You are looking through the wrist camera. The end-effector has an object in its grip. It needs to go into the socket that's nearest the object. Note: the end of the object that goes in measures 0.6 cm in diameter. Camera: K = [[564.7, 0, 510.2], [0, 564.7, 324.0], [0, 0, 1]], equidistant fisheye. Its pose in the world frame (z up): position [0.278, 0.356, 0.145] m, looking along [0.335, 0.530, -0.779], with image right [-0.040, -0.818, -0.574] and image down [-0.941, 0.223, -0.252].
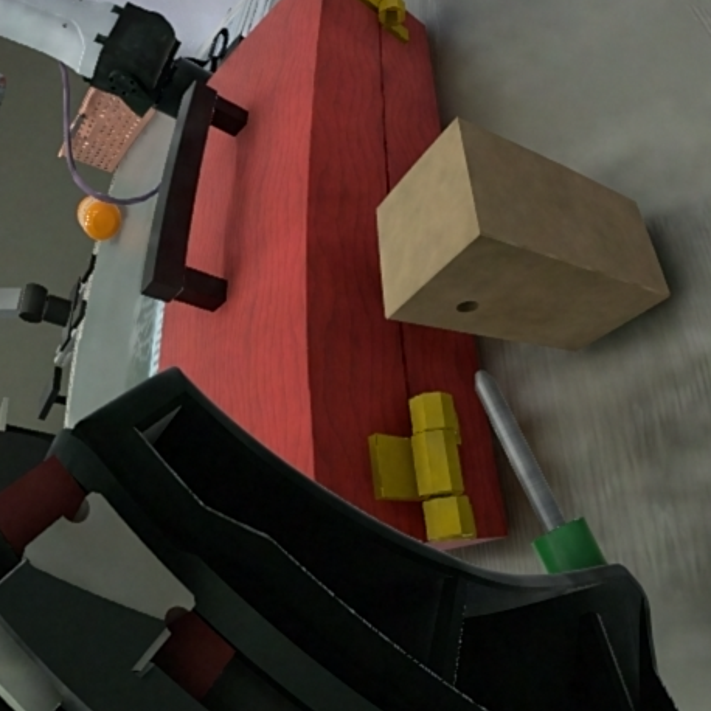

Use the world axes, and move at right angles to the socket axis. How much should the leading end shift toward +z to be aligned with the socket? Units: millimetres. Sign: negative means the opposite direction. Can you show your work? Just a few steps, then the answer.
Move to the right ≈ -0.1 mm, along [0.15, -0.81, -0.57]
Move further from the camera ≈ -4.3 mm, along [-0.10, 0.56, -0.82]
z: -0.1 × -0.57 + -4.3 × -0.82 = 3.6 mm
Answer: 3.6
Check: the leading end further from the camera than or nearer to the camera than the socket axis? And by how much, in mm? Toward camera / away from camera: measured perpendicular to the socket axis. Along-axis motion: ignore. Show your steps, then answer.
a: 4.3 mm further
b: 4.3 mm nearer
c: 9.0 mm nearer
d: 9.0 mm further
Leading end at [479, 372], socket at [467, 306]
Gap along the axis ≈ 18.7 mm
Pushed straight in, it lands at [469, 313]
Its miss has a component of 6.9 px further from the camera
Scale that way ≈ 1.59 px/mm
Offset = 6.9 / 1.59 = 4.3 mm
Answer: a
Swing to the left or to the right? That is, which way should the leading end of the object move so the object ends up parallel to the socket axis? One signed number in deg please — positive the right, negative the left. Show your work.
Leading end at [479, 372]
50 mm back along its center line: [560, 536]
If it were straight, that would be at [513, 551]
The difference has a component of 48.8 px to the right
At about 3.94 px/mm, that's 48.8 / 3.94 = 12.4 mm
Its rear end leans asin(12.4 / 50) = 14° that way, so its leading end points to the left
Answer: 14
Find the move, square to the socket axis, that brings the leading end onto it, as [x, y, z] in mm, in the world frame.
[0.4, -2.4, 3.6]
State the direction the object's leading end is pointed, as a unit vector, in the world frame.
[0.91, 0.39, 0.12]
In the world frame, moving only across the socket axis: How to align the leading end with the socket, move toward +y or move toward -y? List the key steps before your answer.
Move to the right ≈ -0.1 mm, along [0.15, -0.81, -0.57]
Move further from the camera ≈ -4.3 mm, along [-0.10, 0.56, -0.82]
y: -0.1 × -0.81 + -4.3 × 0.56 = -2.3 mm
Answer: -y
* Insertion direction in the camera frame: [-0.19, -0.89, 0.42]
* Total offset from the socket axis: 4.3 mm
